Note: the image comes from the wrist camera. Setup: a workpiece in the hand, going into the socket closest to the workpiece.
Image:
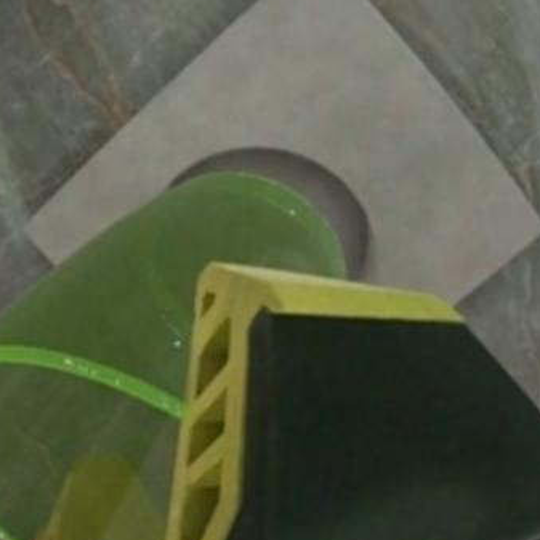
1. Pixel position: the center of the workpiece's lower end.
[242, 266]

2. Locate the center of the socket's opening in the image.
[256, 266]

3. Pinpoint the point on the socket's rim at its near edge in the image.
[283, 149]

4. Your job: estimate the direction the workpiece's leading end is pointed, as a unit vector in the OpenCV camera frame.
[0.35, -0.45, 0.82]

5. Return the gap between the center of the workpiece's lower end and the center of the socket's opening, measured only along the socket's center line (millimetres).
9

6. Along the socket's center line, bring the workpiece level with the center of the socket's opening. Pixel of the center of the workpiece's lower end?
[244, 256]

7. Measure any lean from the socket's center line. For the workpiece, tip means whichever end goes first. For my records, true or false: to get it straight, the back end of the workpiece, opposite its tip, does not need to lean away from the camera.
True

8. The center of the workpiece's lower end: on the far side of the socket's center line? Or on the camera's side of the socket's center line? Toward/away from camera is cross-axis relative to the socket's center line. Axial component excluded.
Camera's side

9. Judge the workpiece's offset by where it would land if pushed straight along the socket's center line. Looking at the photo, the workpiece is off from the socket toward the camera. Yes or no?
Yes

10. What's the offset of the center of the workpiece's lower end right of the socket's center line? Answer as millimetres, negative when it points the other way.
-4

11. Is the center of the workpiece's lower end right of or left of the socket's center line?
Left
